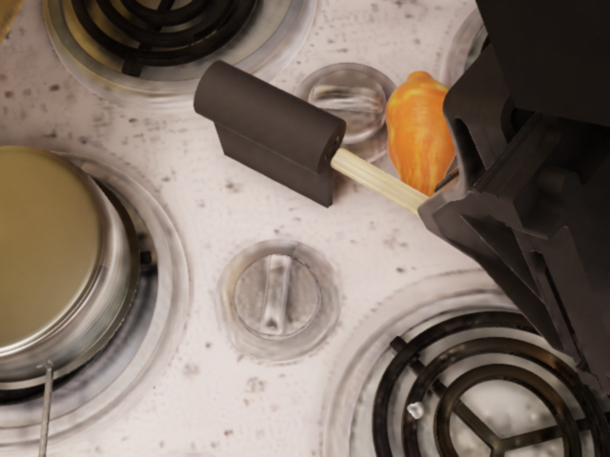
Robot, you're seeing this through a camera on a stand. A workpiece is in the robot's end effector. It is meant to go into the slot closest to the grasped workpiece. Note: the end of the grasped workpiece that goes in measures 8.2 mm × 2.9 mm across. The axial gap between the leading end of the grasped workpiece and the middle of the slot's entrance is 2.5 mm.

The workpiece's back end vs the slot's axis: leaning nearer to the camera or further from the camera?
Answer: Further

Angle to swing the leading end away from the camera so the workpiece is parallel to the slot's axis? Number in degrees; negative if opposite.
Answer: +6

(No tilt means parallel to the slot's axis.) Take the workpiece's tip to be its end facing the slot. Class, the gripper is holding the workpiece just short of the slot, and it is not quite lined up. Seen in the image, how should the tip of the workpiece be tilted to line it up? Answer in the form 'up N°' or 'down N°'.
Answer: down 3°

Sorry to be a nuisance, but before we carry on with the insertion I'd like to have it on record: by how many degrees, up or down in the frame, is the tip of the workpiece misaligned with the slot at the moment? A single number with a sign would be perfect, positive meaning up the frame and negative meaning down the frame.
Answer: +3°

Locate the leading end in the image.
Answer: (334, 155)

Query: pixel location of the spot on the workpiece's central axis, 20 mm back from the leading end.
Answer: (380, 181)

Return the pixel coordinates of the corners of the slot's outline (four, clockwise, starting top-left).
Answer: (338, 136), (337, 141), (325, 160), (325, 155)

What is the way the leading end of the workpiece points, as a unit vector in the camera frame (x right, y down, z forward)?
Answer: [-0.86, -0.50, 0.10]

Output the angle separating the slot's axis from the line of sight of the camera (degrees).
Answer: 77°

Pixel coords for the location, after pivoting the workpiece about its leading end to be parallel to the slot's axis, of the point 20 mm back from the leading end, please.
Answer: (381, 179)
